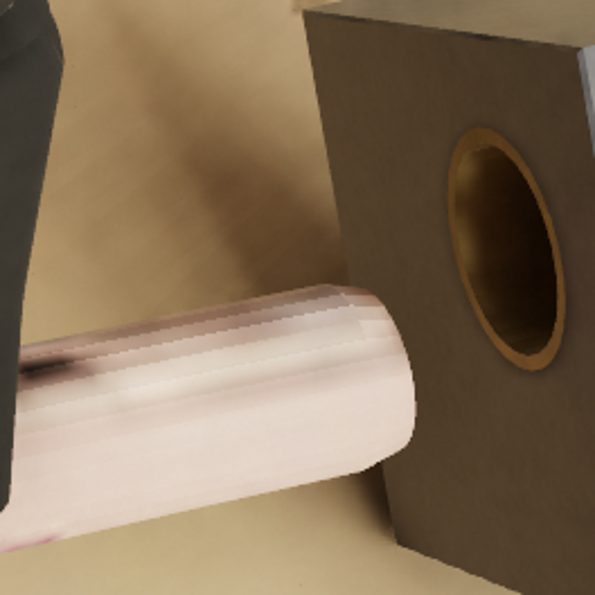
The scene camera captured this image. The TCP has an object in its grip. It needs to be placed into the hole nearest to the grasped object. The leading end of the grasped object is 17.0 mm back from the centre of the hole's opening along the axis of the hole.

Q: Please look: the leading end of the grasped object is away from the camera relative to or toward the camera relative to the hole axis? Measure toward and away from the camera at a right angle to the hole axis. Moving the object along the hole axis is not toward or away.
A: Away
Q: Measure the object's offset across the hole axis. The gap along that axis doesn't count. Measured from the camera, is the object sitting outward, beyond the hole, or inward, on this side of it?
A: Outward
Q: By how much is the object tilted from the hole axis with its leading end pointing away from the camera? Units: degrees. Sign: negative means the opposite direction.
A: 0
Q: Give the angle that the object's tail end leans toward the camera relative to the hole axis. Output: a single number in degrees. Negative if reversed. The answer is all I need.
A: 0
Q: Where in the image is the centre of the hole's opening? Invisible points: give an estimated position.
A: (504, 249)
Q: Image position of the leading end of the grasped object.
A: (377, 368)
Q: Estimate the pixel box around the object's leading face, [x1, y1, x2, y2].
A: [338, 284, 416, 452]
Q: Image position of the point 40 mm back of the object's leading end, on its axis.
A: (75, 449)
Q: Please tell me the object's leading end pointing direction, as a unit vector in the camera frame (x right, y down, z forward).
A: [0.86, -0.21, 0.46]
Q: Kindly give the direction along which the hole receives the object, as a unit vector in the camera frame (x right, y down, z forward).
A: [0.86, -0.22, 0.45]
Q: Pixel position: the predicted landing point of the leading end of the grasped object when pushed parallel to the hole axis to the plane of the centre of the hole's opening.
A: (498, 334)
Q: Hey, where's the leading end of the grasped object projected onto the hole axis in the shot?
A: (382, 282)
